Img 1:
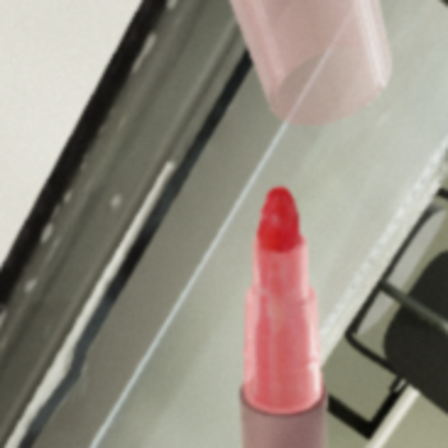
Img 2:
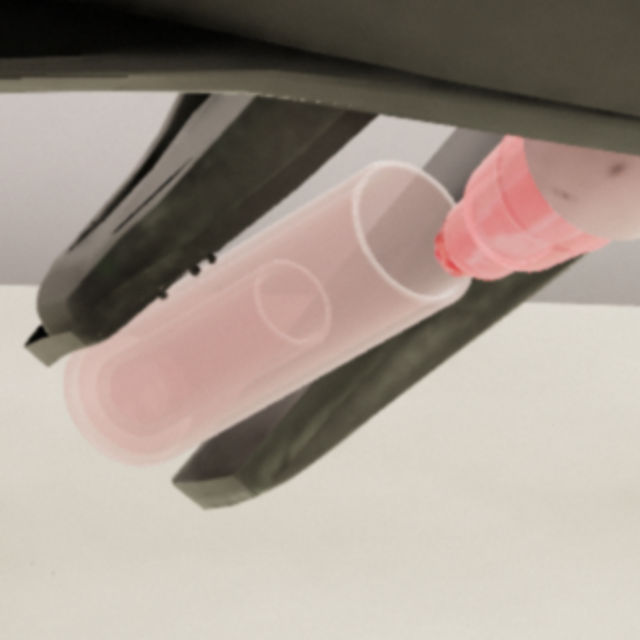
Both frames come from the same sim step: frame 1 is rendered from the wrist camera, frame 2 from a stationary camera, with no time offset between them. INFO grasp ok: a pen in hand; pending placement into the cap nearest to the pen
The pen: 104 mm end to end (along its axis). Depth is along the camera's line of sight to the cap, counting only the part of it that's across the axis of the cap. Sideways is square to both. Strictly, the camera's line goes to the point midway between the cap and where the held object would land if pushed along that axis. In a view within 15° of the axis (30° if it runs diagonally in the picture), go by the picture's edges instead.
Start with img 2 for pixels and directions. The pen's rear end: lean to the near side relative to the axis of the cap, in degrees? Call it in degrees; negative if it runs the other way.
23
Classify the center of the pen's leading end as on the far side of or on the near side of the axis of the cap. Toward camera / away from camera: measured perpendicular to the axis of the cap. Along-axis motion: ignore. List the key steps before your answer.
Img 2: leading end at (449, 257), cap at (415, 232)
Img 1: leading end at (280, 187), cap at (329, 82)
Let g be the gap along the axis, d the offset away from img 2's camera, and s the offset downward in img 2
s ≈ 2.9 mm
In img 2 it looks 1.2 mm out along the axis: 0.75 g + 0.67 d - 0.01 s = 1.2
In img 1 it looks 7.9 mm out along the axis: 0.84 g - 0.27 d - 0.47 s = 7.9
Solving: g = 8.5 mm, d = -7.7 mm
=> near side
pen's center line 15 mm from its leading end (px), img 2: (530, 200)
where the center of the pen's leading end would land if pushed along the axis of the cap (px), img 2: (375, 298)
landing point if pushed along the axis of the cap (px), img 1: (254, 119)
